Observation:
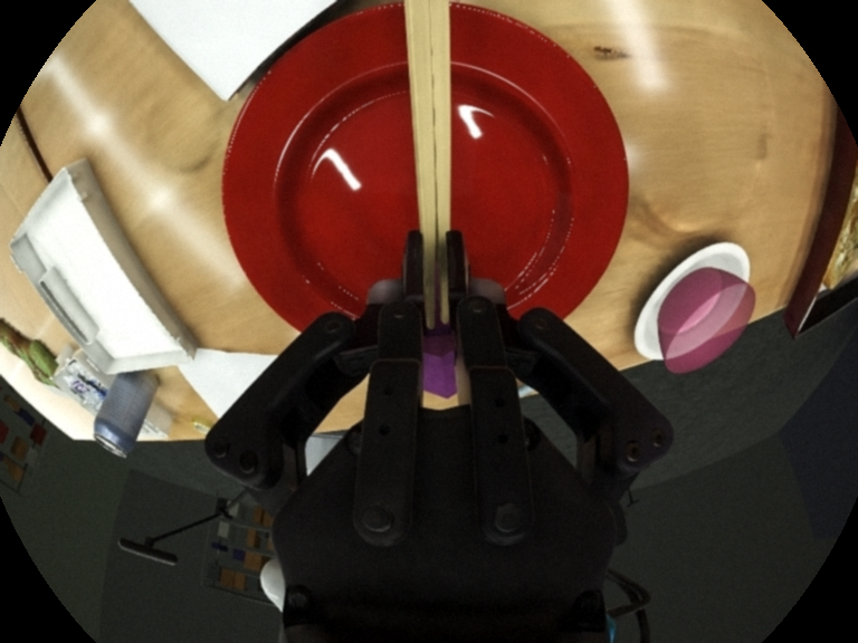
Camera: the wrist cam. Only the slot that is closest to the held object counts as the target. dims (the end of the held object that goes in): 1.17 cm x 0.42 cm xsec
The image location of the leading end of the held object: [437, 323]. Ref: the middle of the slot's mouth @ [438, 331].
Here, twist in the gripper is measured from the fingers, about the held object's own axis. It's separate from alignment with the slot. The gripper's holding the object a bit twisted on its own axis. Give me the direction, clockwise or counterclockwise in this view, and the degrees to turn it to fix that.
Clockwise, 26°
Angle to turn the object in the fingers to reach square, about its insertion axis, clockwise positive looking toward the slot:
+26°
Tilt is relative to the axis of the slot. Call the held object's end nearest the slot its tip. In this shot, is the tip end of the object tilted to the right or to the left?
It's tilted to the left.
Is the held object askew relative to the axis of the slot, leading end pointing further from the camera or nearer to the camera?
Further
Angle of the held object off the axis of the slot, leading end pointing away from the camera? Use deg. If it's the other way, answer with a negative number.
2
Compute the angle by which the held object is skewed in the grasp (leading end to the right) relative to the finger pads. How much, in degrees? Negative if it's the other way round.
0
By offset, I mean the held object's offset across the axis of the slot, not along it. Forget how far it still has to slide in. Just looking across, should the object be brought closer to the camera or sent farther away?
closer
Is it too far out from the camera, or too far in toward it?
Too far out from the camera, 2.0 mm.
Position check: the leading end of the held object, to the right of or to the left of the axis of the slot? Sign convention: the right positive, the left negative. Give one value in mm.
0.4
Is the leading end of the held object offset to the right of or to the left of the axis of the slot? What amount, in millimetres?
Right, 0.4 mm
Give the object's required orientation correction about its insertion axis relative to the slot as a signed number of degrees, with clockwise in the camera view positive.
23°
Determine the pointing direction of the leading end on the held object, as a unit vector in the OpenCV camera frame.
[0.04, 0.70, 0.72]
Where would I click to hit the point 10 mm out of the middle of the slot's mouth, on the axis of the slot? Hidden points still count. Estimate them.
[435, 317]
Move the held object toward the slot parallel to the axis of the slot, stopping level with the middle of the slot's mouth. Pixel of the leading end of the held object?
[438, 328]
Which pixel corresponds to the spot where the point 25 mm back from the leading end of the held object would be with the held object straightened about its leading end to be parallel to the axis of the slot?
[431, 283]
